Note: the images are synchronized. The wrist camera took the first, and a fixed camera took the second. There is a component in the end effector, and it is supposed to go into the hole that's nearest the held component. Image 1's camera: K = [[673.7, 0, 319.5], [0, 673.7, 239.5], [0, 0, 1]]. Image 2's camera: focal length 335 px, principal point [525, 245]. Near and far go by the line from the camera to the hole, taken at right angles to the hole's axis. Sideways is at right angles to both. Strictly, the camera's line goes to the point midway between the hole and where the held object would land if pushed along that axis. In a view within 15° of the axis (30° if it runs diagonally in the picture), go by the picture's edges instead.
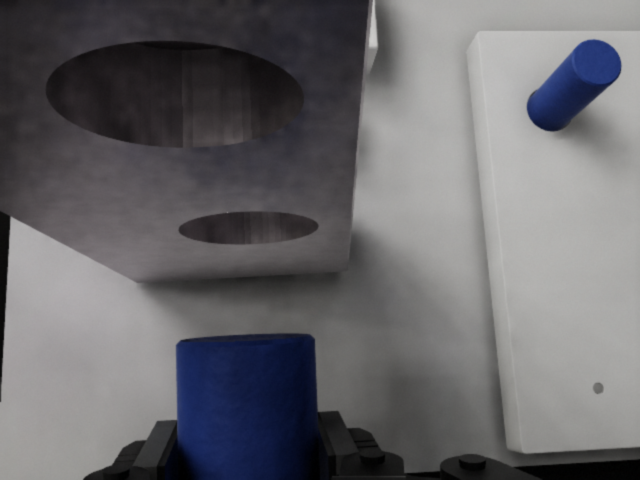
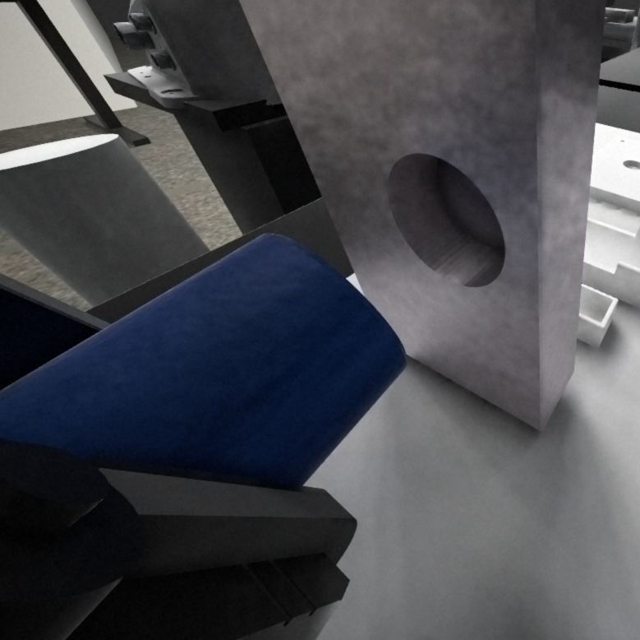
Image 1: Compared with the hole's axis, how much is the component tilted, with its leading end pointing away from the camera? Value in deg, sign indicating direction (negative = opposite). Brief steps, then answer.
If it were straight, the component would be seen about 85° from end-on
It's seen about 93° from end-on
Its back end leans 93 - 85 = 8° away from the camera, so its leading end points towards the camera
Answer: -8

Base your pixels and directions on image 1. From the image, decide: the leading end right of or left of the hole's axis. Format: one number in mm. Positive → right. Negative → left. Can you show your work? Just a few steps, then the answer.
Leading end at [245, 337], hole at [249, 229]
Gap along the axis ≈ 25.7 mm
Pushed straight in, it lands at [242, 232]
Its miss has a component of 6.5 px left
Scale that way ≈ 4.12 px/mm
Offset = 6.5 / 4.12 = 1.6 mm
Answer: -1.6

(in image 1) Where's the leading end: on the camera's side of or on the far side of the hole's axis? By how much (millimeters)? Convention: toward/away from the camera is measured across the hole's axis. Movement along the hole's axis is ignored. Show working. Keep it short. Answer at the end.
Image 1: leading end at [245, 337], hole at [249, 229]
Image 2: leading end at [340, 304], hole at [442, 226]
Let g be the gap along the axis, d the offset away from image 1's camera, and s the offset to the right in image 1
s ≈ -1.6 mm
In image 1 it looks 25.6 mm out along the axis: 0.97 g + 0.23 d = 25.6
In image 2 it looks 0.8 mm across the axis (down is positive): 0.7 d + 0.72 s = 0.8
Solving: g = 25.7 mm, d = 2.8 mm
Answer: Far side, 2.8 mm
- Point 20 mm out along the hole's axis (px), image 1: [251, 311]
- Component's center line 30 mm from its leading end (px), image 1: [249, 466]
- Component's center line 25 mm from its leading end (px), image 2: [181, 437]
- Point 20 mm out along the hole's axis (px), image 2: [369, 278]
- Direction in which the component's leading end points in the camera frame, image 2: [0.51, -0.61, 0.61]
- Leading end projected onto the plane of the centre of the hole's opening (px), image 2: [438, 233]

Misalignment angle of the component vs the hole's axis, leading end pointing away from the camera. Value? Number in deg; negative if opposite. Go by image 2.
-5

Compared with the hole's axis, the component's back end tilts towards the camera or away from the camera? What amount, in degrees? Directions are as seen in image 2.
Away, 5°

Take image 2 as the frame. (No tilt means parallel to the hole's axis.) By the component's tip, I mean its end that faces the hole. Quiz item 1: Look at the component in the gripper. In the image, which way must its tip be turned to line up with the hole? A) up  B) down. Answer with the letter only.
B

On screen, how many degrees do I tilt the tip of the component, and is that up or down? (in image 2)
5°, down
